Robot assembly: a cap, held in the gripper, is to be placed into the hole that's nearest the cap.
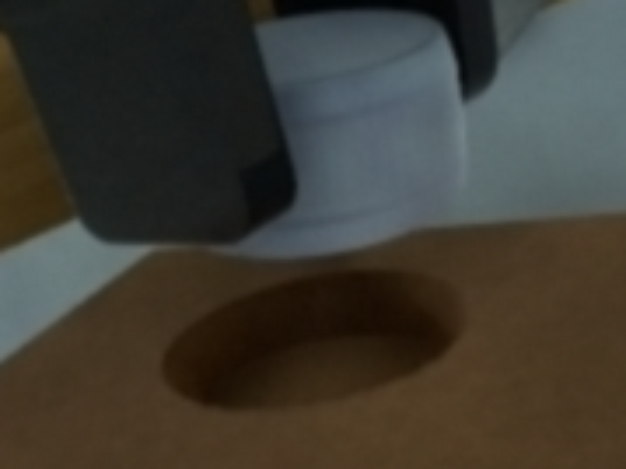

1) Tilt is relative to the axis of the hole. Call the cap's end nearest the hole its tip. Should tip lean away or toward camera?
toward
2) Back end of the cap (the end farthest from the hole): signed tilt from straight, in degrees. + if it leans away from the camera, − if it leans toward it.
-7°
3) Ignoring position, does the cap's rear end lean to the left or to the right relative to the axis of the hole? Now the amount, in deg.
Right, 4°
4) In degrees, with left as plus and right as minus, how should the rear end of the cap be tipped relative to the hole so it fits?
+4°
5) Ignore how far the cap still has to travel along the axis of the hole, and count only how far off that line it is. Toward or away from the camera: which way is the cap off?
Away from the camera
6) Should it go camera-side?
Yes.
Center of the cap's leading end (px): (315, 191)
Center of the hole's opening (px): (311, 330)
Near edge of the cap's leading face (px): (329, 254)
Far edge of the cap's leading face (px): (305, 143)
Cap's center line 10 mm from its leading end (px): (302, 82)
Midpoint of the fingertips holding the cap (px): (303, 163)
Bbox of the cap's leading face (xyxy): [171, 138, 465, 258]
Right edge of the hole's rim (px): (466, 297)
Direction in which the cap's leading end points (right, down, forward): [0.15, 0.79, 0.60]
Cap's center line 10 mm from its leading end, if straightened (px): (294, 81)
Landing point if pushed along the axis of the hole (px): (336, 303)
